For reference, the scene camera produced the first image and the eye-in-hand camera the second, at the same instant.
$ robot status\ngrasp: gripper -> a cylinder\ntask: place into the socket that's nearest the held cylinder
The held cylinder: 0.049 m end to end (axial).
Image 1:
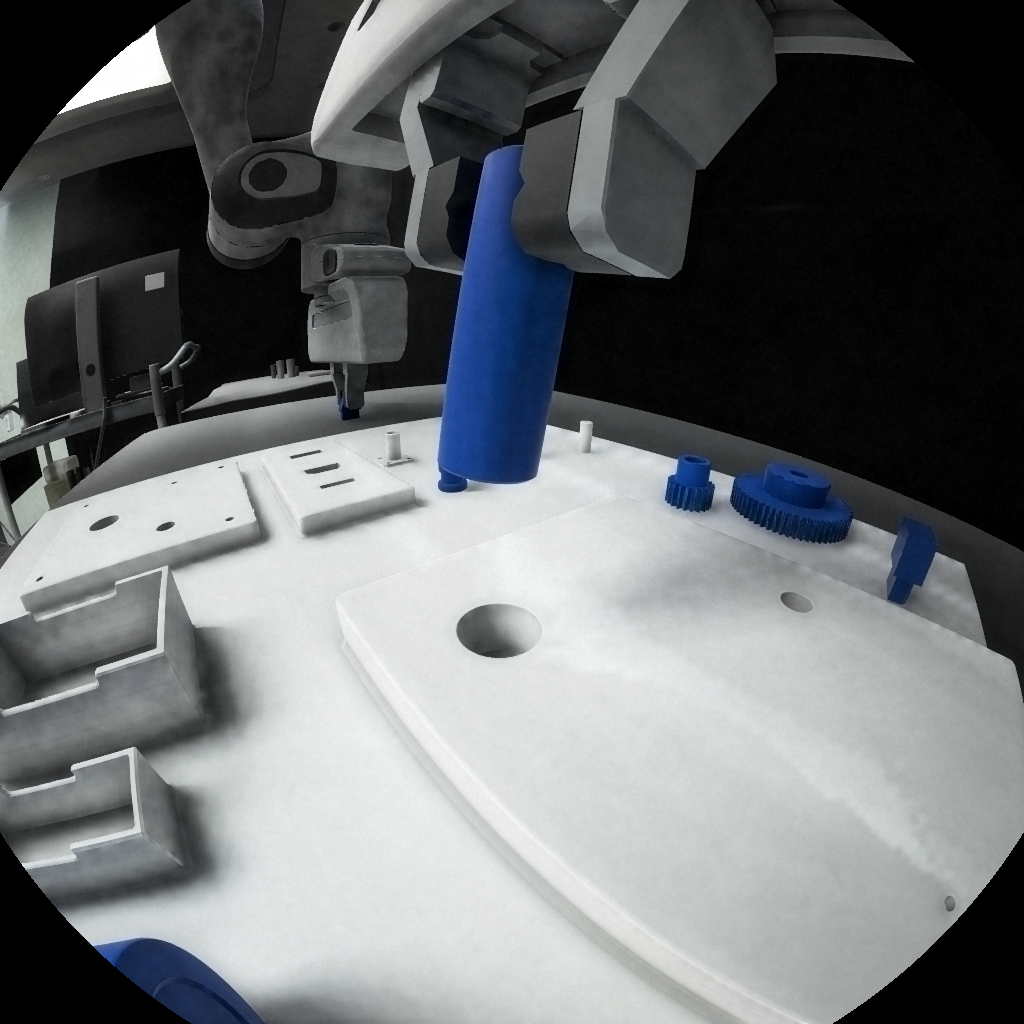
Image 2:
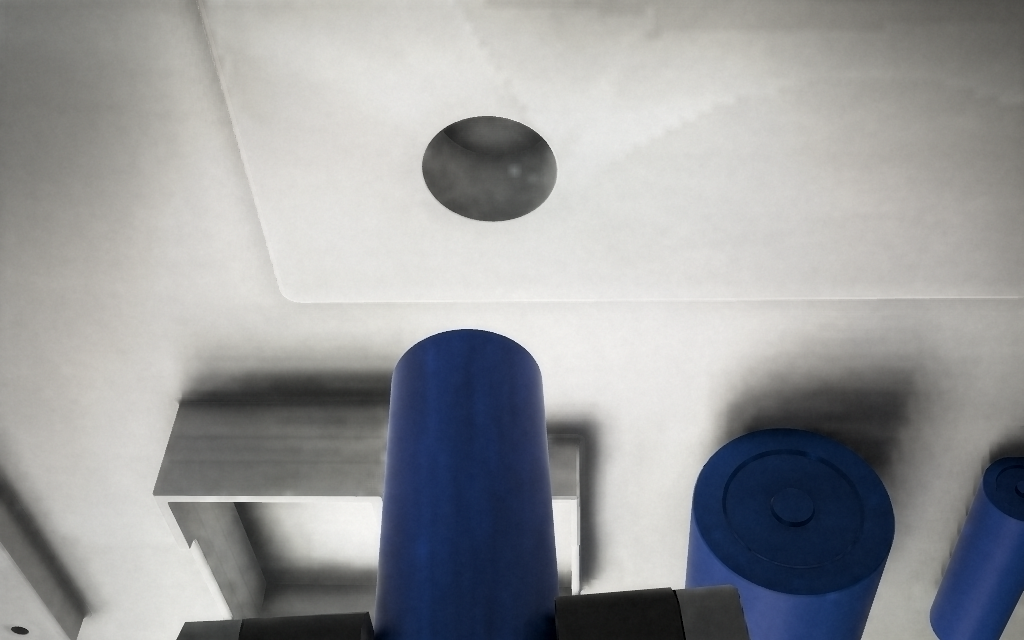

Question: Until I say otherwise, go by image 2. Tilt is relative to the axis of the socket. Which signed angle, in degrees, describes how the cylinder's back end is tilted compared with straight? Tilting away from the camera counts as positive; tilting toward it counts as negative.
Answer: -8°
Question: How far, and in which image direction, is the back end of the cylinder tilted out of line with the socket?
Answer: 3° to the right
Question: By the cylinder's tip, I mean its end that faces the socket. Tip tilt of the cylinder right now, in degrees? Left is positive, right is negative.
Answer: +3°
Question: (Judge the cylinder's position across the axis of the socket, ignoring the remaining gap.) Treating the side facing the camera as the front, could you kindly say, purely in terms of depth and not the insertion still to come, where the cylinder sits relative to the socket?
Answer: Behind it
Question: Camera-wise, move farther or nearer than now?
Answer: Nearer
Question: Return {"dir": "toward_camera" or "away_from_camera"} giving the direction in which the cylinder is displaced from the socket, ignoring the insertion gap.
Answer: {"dir": "away_from_camera"}
